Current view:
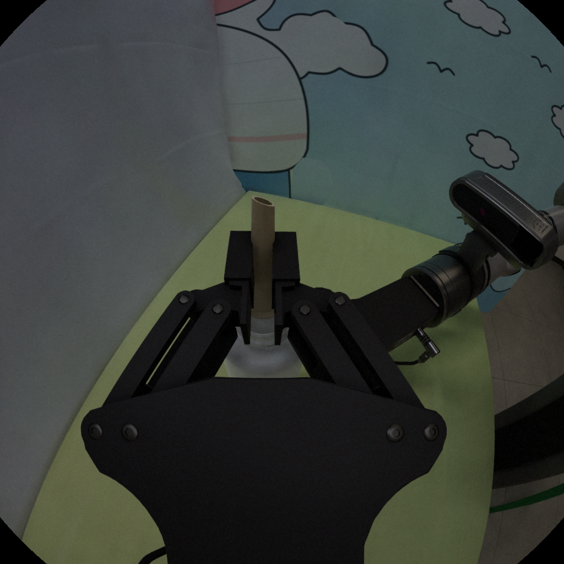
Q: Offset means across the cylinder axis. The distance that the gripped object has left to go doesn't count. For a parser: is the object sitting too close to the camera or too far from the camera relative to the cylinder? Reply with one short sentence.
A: It is too far from the camera.
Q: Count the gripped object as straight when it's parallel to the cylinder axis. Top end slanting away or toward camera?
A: toward
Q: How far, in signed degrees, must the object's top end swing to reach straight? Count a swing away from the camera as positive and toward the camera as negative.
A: +4°
